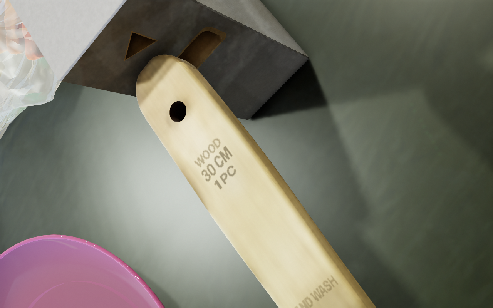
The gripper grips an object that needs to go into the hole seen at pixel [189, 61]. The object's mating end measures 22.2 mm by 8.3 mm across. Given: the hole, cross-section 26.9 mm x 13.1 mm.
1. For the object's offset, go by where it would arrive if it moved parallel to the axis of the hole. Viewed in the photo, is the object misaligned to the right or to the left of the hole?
Left
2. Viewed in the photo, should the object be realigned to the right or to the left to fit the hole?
Right
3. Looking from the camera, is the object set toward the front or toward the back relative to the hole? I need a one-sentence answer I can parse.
It is set toward the front.
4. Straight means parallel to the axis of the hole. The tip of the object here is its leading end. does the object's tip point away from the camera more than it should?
yes
